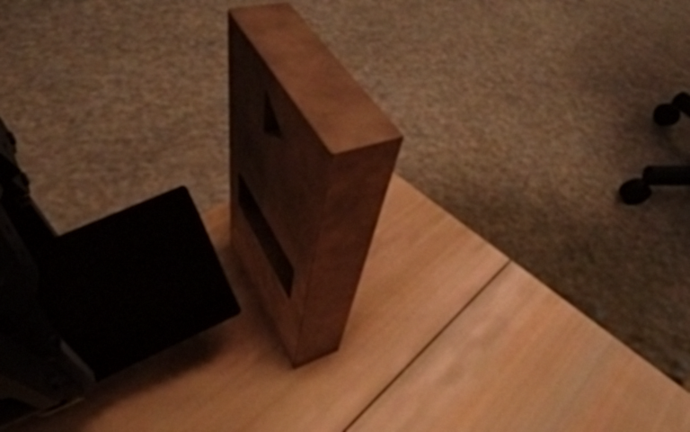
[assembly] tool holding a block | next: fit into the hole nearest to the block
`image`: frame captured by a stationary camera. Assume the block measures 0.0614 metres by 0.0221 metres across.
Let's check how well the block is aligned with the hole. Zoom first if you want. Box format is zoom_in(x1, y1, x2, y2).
zoom_in(0, 0, 430, 430)
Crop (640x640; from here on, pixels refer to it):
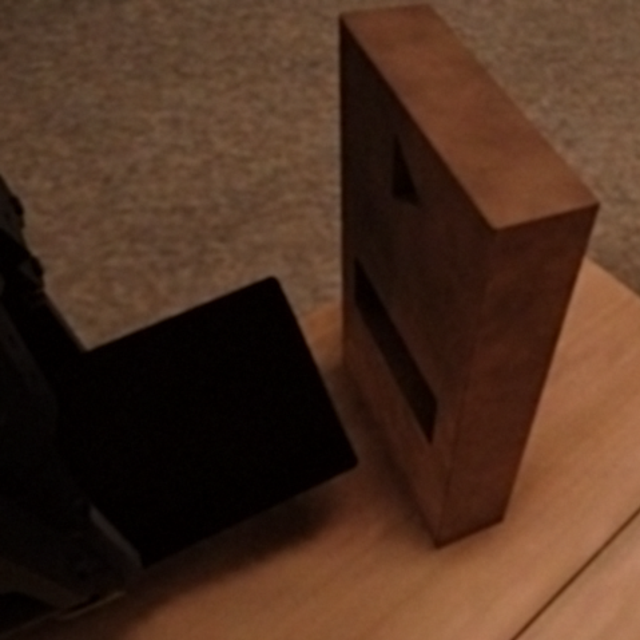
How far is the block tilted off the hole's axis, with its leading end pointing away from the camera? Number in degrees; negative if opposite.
-12
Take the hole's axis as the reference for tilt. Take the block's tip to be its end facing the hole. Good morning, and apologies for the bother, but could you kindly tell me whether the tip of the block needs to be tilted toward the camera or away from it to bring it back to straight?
Away
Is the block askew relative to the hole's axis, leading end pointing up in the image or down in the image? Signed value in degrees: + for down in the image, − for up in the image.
-7
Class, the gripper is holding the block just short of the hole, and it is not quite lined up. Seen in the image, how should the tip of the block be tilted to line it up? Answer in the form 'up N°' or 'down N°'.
down 7°
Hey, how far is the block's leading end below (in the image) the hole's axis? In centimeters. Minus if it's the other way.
-0.1
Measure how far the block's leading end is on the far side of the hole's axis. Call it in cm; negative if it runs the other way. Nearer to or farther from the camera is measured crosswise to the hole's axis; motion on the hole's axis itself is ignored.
-0.5
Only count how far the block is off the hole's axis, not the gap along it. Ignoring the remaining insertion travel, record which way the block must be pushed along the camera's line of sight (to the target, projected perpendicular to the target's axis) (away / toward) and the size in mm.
Away, 5 mm
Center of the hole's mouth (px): [391, 347]
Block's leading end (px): [316, 366]
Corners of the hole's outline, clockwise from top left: [354, 254], [438, 402], [431, 447], [354, 303]
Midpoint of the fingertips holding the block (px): [77, 475]
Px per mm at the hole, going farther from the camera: 0.9
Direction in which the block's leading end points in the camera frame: [0.89, -0.40, 0.22]
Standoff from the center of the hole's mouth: 2.5 cm
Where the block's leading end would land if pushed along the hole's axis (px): [395, 342]
